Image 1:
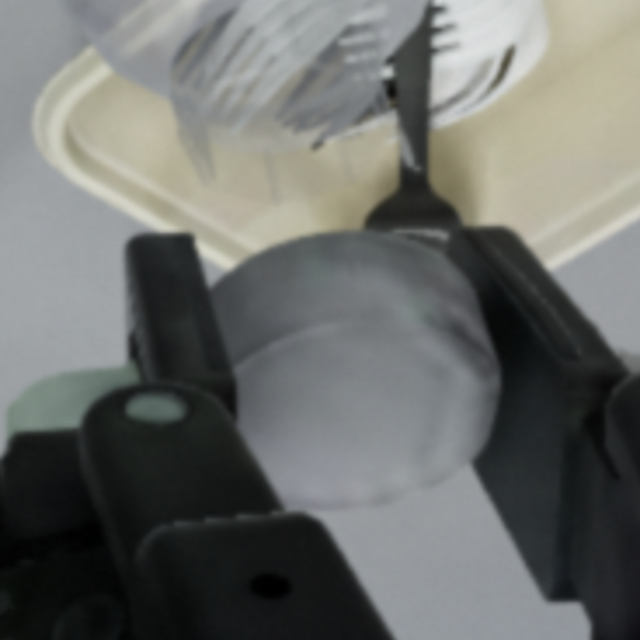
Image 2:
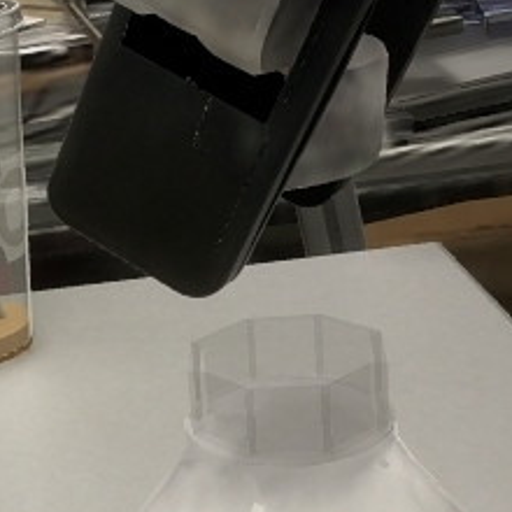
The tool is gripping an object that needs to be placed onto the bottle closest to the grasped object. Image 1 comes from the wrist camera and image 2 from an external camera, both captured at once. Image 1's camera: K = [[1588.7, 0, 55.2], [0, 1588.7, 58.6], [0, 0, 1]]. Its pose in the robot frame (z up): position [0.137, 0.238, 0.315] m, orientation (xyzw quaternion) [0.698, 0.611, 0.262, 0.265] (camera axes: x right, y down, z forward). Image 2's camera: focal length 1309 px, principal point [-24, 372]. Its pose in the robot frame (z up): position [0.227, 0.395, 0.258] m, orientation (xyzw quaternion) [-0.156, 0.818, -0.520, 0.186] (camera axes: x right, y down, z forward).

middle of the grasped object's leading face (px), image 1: [330, 328]
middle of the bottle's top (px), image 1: [287, 134]
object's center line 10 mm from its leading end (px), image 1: [348, 407]
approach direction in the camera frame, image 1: [-0.04, -0.69, 0.72]
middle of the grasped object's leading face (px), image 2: [244, 154]
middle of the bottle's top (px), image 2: [285, 351]
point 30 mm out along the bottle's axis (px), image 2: [271, 101]
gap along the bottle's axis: 24.4 mm
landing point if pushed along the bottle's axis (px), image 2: [257, 352]
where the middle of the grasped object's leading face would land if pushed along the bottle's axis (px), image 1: [294, 152]

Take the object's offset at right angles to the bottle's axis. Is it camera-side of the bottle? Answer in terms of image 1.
No.

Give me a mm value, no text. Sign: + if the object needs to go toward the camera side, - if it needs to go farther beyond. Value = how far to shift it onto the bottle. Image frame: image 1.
3.2

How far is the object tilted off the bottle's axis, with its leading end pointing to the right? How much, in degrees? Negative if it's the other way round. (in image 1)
-1

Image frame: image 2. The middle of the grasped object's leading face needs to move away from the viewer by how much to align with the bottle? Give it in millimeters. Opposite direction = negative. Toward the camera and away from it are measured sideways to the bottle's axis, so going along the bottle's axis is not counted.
-0.1

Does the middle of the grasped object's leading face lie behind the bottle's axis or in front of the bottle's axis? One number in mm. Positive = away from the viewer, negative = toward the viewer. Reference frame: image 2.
0.1
